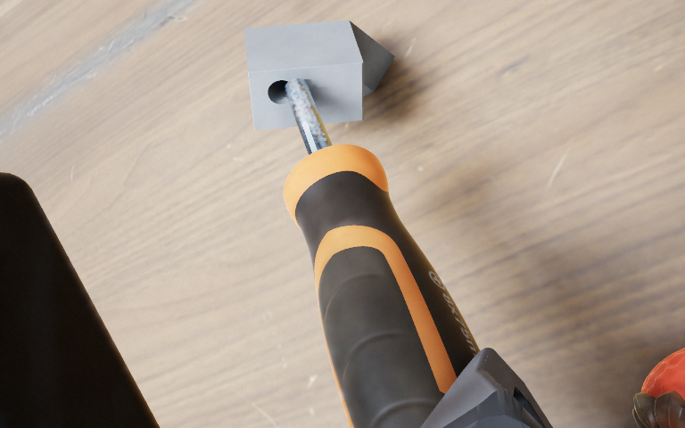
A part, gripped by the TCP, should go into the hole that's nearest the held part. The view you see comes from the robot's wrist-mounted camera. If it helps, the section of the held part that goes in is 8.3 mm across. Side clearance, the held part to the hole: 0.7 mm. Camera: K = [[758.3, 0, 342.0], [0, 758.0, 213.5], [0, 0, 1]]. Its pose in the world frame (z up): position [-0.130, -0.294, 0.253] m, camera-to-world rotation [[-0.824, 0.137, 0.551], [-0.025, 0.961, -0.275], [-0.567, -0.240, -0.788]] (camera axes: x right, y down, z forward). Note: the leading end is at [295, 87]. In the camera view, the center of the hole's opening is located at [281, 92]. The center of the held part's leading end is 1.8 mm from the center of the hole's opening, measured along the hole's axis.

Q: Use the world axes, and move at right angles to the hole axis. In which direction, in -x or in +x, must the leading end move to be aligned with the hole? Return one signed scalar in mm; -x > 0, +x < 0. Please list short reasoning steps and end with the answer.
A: Move right ≈ -5.4 mm, along [-0.81, -0.20, -0.55]
Move away from the camera ≈ 2.0 mm, along [0.37, 0.56, -0.74]
x: -5.4 × -0.81 + 2.0 × 0.37 = 5.1 mm
Answer: -5.1

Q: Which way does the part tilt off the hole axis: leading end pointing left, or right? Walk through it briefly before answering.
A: Leading end at [295, 87]
50 mm back along its center line: [333, 183]
If it were straight, that would be at [310, 168]
The difference has a component of 20.6 px right
At about 3.23 px/mm, that's 20.6 / 3.23 = 6.4 mm
Its tail end leans asin(6.4 / 50) = 7° that way, so its leading end points left
Answer: left

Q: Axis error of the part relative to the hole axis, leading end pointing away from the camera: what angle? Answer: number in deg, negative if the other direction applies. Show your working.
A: If it were straight, the part would be seen about 30° from end-on
It's seen about 39° from end-on
Its tail end leans 39 - 30 = 9° away from the camera, so its leading end points toward the camera
Answer: -9

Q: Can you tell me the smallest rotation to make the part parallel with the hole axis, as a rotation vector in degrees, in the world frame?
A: [10, 6, 0]

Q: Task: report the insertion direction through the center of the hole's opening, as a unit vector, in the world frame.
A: [0.45, -0.81, -0.38]

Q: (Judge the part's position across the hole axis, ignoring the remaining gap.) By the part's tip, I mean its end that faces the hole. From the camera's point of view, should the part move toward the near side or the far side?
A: Toward the far side.

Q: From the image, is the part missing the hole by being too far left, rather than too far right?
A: No

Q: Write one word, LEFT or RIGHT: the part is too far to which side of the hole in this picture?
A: RIGHT

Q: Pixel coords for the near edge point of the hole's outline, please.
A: [279, 80]

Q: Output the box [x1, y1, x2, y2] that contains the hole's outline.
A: [267, 80, 294, 104]

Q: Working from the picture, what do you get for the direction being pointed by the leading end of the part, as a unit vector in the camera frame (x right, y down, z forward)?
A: [-0.28, -0.71, 0.65]

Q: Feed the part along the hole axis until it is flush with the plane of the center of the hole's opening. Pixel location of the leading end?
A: [295, 85]
